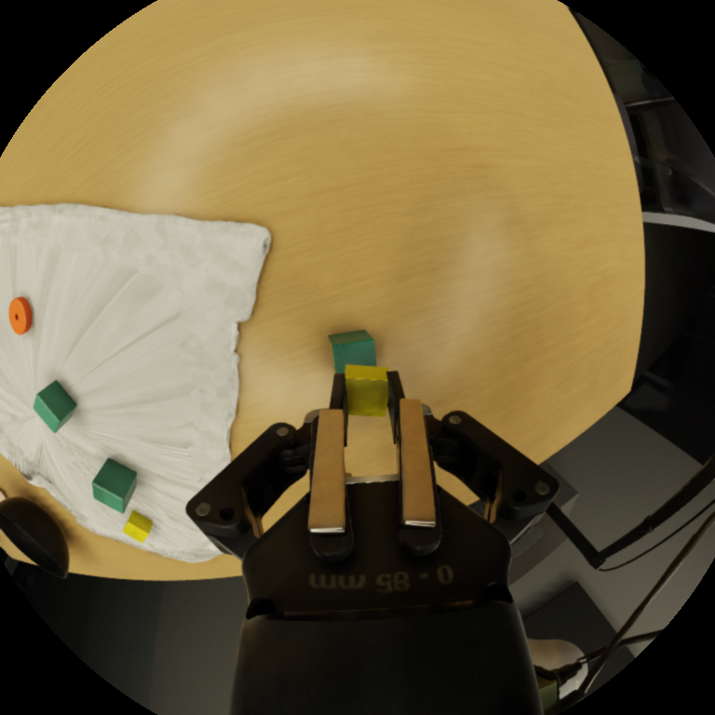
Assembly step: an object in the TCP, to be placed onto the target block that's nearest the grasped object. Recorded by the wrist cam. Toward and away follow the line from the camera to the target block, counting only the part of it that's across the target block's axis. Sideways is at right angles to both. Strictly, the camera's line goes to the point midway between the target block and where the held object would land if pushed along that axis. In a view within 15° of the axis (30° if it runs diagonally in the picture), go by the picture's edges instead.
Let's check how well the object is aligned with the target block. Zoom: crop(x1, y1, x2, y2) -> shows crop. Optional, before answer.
crop(290, 310, 410, 430)
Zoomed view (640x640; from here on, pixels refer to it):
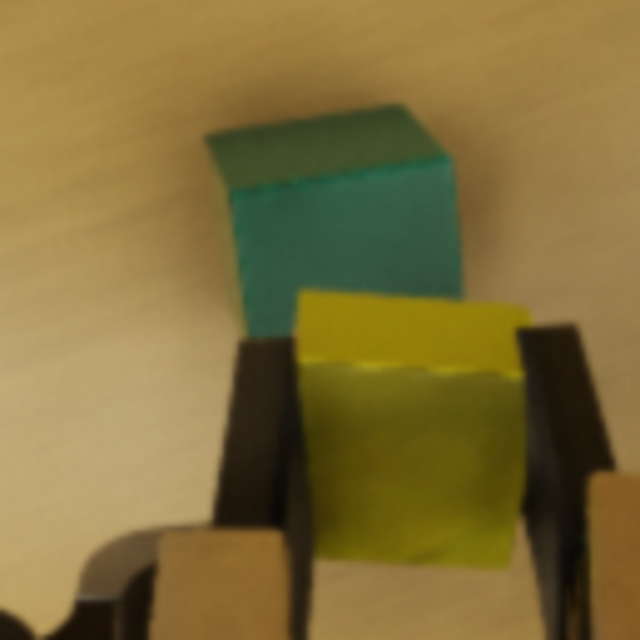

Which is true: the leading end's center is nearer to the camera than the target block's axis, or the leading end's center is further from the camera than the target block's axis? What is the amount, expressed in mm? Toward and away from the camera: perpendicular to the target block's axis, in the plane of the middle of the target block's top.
Further, 4 mm

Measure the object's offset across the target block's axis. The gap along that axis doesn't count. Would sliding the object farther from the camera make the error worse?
Yes

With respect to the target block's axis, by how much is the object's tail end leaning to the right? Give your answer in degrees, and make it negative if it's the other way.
-12.7

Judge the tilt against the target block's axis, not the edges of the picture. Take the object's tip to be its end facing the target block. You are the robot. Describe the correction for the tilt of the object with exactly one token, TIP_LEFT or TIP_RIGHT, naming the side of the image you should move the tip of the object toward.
TIP_LEFT

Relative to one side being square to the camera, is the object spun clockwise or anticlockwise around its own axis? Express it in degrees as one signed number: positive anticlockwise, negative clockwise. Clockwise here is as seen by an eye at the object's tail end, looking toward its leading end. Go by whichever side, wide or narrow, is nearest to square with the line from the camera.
-10.7

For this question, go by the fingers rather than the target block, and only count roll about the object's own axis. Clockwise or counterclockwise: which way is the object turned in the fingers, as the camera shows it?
clockwise

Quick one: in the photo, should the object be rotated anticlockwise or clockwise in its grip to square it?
It should be rotated anticlockwise in its grip.

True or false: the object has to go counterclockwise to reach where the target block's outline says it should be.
True.

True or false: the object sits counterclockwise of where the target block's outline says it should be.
False.
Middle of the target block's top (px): (353, 273)
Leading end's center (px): (402, 394)
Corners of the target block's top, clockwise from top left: (227, 191), (454, 154), (470, 350), (254, 389)
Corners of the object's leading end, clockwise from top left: (299, 287), (530, 303), (496, 492), (282, 479)
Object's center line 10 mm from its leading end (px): (406, 445)
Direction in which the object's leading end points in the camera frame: [-0.03, -0.47, 0.88]
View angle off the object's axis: 33.5 degrees
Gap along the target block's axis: 27 mm
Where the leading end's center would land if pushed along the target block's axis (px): (354, 305)
